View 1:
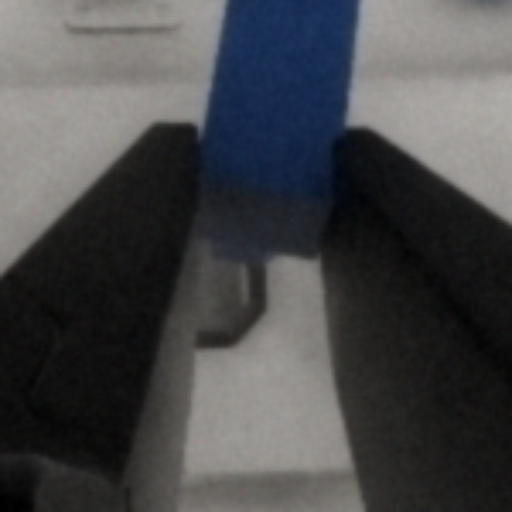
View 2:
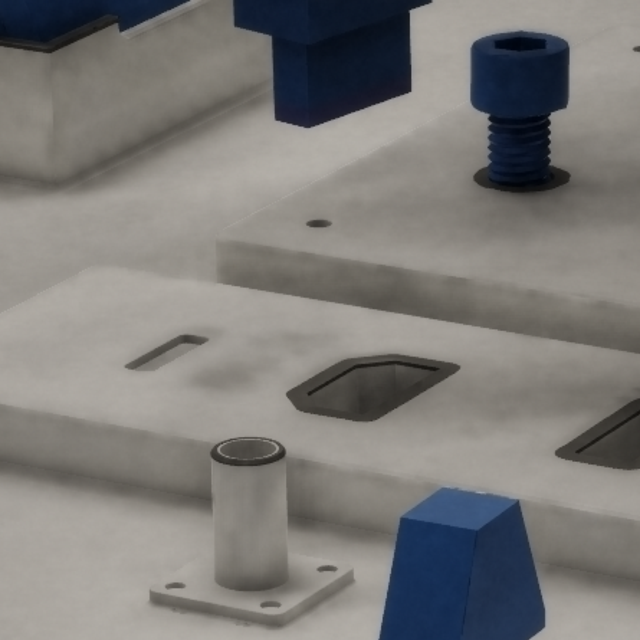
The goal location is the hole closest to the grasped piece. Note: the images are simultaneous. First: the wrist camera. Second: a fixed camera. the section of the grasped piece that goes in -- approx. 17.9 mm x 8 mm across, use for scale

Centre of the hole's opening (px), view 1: (209, 255)
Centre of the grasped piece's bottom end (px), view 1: (262, 181)
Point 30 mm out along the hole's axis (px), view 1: (220, 181)
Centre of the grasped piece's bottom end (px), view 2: (336, 104)
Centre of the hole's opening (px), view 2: (366, 385)
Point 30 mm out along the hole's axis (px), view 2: (361, 143)
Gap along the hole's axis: 34 mm
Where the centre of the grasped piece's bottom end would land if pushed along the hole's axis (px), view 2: (342, 376)
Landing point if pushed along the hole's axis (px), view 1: (241, 265)
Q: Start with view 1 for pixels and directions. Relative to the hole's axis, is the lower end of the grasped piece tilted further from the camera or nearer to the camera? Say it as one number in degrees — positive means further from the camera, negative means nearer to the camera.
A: -1.2
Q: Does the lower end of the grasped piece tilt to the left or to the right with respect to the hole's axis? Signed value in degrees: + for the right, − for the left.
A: +0.9
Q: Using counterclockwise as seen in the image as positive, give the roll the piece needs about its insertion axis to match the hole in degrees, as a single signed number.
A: 13.8
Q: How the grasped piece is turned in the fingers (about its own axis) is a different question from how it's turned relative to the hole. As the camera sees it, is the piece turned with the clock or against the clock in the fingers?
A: with
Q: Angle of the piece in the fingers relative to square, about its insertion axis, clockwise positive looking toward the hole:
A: +10.0°
